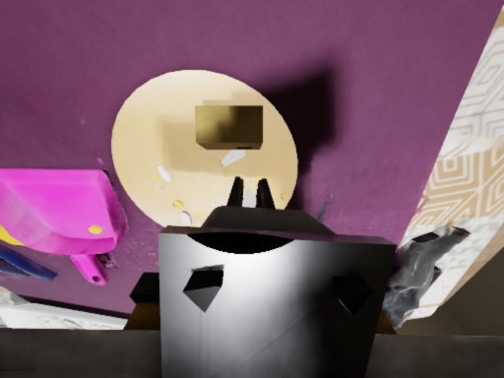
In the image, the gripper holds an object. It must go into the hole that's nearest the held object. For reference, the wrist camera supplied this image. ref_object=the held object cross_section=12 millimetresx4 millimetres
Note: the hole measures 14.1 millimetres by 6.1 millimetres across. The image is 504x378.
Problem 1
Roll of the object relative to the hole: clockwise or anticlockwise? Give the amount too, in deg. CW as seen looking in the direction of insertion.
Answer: Can't tell exactly from this view: probably between 27° clockwise and 6° anticlockwise. A closer look or another angle would help.
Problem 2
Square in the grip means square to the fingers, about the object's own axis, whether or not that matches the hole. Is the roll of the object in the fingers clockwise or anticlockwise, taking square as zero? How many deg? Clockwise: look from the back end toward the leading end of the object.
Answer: Can't tell exactly from this view: probably between 35° clockwise and 2° clockwise. A closer look or another angle would help.
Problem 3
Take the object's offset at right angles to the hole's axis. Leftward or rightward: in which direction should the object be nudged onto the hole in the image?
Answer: Leftward
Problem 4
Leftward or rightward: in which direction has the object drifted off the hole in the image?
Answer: Rightward
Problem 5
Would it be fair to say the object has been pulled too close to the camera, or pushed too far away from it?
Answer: pulled
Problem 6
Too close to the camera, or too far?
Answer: Too close.
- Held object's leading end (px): x=248, y=188
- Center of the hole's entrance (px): x=244, y=147
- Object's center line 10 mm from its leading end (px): x=248, y=199
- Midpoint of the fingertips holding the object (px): x=249, y=191
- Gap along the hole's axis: 36 mm
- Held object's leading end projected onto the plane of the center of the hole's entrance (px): x=247, y=144
